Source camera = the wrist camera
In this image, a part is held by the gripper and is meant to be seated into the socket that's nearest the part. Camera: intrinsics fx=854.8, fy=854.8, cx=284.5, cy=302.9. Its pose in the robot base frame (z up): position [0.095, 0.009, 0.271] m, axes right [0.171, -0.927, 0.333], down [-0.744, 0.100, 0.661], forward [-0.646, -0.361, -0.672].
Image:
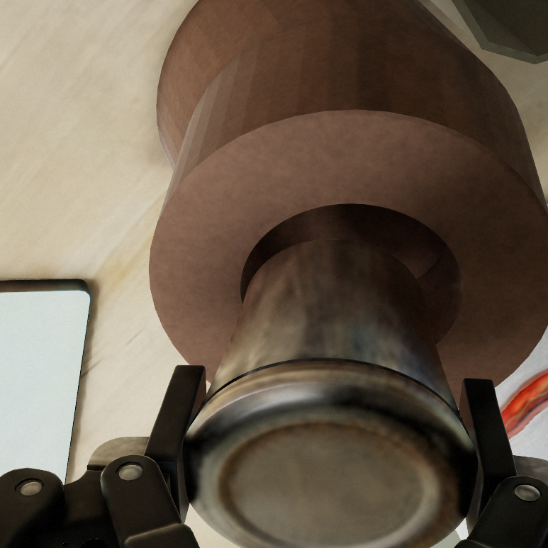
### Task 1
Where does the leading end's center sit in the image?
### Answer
(334, 310)

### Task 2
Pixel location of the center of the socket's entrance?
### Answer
(350, 295)

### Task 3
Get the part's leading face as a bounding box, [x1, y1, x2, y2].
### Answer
[244, 236, 425, 374]

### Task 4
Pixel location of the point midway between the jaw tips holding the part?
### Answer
(331, 391)

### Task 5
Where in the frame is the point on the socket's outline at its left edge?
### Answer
(240, 292)

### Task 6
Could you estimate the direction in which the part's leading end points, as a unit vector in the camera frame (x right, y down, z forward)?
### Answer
[0.07, -0.64, 0.77]

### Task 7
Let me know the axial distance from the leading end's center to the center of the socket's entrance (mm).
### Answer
10.7

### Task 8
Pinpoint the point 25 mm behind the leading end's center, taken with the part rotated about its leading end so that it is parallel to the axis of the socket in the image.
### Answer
(331, 375)

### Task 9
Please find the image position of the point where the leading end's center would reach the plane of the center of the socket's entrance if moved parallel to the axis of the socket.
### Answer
(335, 285)

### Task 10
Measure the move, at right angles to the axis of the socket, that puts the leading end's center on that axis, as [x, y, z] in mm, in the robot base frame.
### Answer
[-2.7, -4.5, 2.0]

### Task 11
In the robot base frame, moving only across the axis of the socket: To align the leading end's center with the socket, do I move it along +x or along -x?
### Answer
-x

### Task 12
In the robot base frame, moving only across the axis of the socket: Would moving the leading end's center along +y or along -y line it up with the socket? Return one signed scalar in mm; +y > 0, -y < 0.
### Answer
-4.5

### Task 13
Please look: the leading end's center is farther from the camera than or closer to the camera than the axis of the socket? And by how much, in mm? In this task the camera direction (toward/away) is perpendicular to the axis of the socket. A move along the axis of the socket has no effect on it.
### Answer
3.6 mm closer

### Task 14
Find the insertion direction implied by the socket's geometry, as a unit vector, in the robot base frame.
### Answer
[0.00, -0.40, -0.91]

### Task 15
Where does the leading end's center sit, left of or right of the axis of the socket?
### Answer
left

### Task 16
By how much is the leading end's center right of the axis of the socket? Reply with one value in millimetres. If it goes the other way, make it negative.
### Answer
-4.4

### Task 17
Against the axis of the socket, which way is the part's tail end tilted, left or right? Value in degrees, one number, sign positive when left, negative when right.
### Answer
0

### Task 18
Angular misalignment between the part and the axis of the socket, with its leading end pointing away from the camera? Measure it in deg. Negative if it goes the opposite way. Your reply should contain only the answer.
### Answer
1

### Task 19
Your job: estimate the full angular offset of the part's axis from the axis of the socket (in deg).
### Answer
1

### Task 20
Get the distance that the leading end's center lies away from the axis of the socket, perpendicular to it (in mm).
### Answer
5.6
